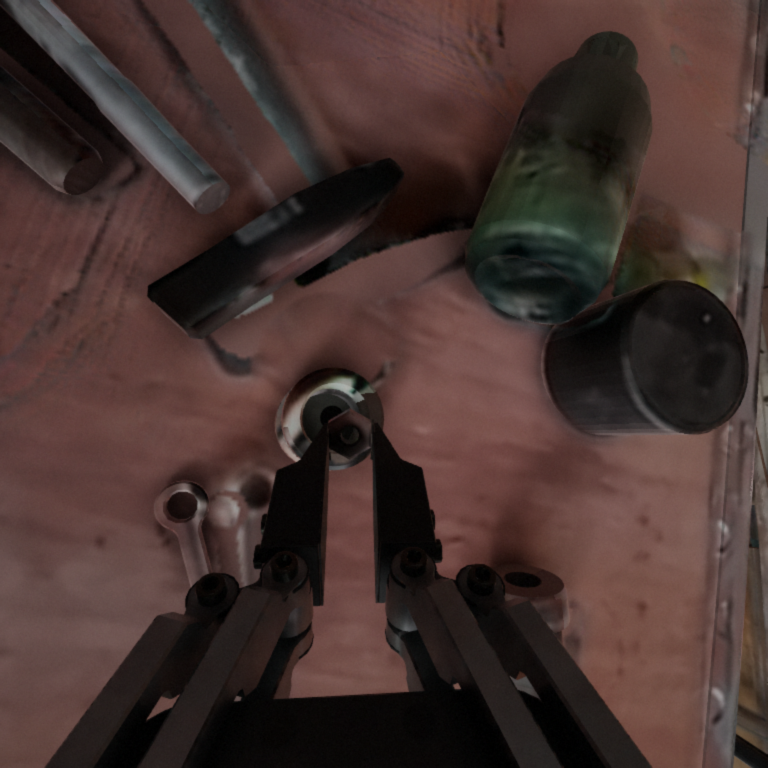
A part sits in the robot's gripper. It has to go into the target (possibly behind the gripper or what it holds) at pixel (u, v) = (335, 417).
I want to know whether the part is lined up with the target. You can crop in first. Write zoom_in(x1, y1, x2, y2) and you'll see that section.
zoom_in(260, 360, 410, 510)
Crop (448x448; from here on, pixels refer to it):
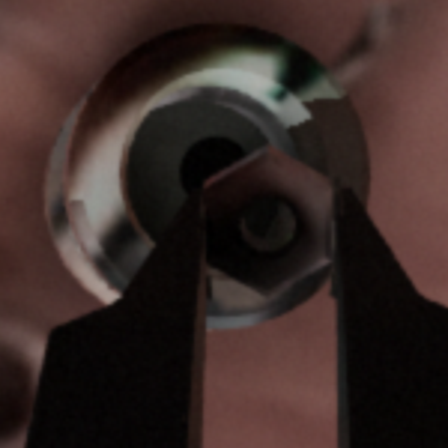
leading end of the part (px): [268, 212]
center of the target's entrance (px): [226, 173]
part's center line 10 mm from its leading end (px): [267, 225]
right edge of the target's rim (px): [326, 174]
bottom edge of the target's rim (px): [225, 277]
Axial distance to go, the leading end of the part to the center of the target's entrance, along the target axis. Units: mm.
Can't tell exactly from nearly end-on: roughly 0 to 17 mm. A look from the side would help.
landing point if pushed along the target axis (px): [249, 214]
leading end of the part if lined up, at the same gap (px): [244, 168]
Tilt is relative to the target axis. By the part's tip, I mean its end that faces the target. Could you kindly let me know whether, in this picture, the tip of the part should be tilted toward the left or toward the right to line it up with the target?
The tip should be tilted toward the left.
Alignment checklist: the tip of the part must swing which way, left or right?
left
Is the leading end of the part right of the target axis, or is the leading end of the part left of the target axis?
right
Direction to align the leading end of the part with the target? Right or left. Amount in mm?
left, 2.8 mm
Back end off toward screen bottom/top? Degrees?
Toward screen bottom, 9.1°
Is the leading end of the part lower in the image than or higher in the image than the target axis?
lower
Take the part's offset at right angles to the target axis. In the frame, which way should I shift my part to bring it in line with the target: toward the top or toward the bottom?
top
